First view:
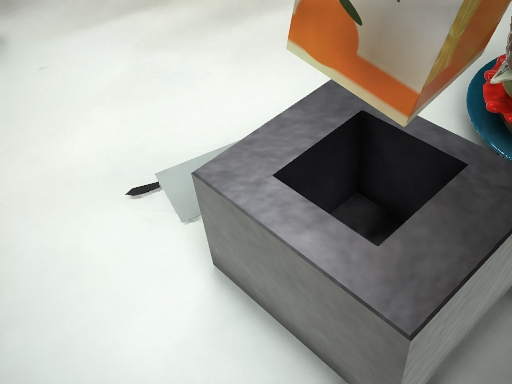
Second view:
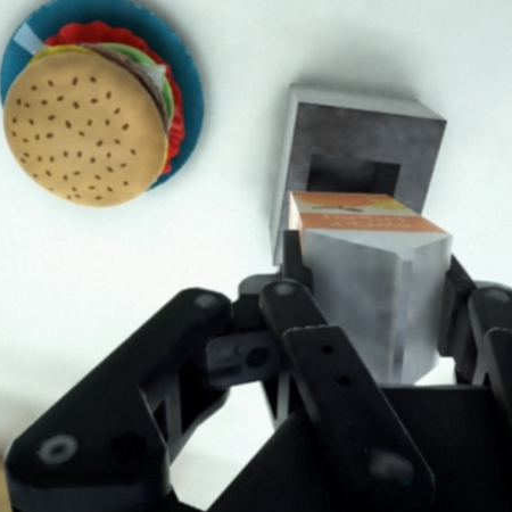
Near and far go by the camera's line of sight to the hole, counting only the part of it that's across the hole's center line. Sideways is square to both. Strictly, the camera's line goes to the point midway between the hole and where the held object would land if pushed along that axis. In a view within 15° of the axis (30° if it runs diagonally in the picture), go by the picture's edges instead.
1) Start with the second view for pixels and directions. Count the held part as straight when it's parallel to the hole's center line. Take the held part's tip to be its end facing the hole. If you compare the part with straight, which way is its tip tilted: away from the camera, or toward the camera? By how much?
Away from the camera, 13 degrees
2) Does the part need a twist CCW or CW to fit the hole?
It needs a 5° twist CW.
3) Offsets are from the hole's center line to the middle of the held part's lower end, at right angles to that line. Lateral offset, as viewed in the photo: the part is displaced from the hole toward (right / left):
Left
